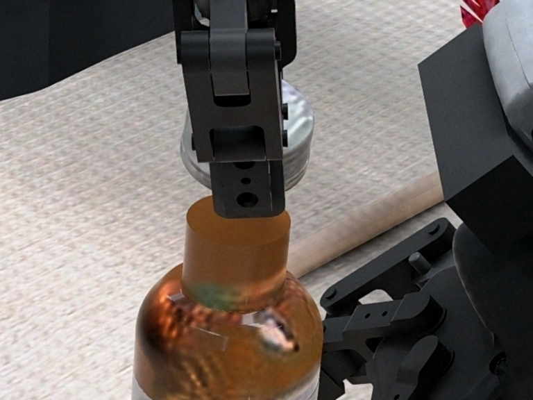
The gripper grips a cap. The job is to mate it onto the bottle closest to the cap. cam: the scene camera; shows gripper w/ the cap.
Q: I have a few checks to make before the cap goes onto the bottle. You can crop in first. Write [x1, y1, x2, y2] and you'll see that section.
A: [140, 100, 360, 320]
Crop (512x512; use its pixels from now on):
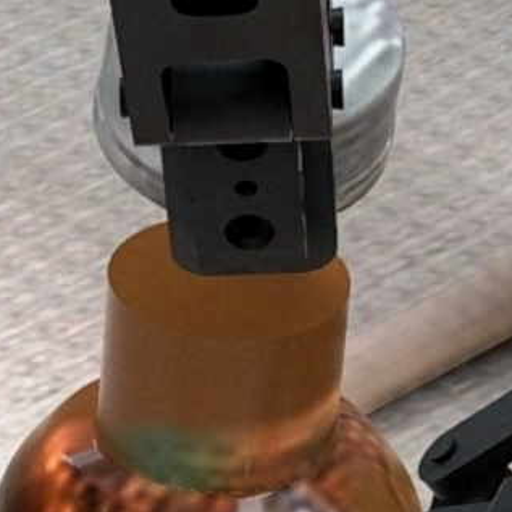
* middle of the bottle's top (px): [229, 276]
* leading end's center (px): [242, 126]
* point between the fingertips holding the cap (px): [254, 104]
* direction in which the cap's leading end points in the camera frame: [-0.12, 0.71, 0.70]
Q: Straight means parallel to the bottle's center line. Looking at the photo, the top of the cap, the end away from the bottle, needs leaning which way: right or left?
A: left
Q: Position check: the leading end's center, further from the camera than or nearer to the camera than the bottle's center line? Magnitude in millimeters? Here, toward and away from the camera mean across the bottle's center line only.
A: nearer, 4.0 mm
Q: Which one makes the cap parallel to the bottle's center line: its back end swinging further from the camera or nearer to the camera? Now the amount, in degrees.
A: further, 14°
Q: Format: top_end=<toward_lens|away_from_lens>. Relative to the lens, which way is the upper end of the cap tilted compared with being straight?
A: top_end=toward_lens
